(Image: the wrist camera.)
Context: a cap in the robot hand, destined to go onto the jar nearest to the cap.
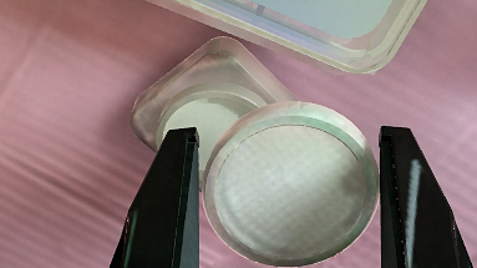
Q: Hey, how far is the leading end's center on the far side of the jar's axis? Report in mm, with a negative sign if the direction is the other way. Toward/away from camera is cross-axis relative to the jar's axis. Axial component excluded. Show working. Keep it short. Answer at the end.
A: Leading end at (290, 180), jar at (215, 141)
Gap along the axis ≈ 22.5 mm
Pushed straight on, it lands at (290, 113)
Its miss has a component of 33.2 px nearer to the camera
Scale that way ≈ 3.96 px/mm
Offset = 33.2 / 3.96 = 8.4 mm
=> -8.4
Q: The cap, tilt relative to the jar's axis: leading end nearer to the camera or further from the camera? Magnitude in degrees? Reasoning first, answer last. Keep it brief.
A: If it were straight, the cap would be seen about 38° from end-on
It's seen about 22° from end-on
Its rear end leans 38 - 22 = 16° nearer to the camera, so its leading end points further from the camera
=> further, 16°
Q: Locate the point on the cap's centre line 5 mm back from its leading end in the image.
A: (290, 190)
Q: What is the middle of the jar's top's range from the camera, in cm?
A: 15.9 cm
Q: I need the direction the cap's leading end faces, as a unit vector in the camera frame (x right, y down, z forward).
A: [0.07, -0.32, 0.94]
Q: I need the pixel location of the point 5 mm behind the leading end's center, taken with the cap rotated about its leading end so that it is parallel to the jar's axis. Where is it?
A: (290, 197)
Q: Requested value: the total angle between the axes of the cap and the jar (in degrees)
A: 16°
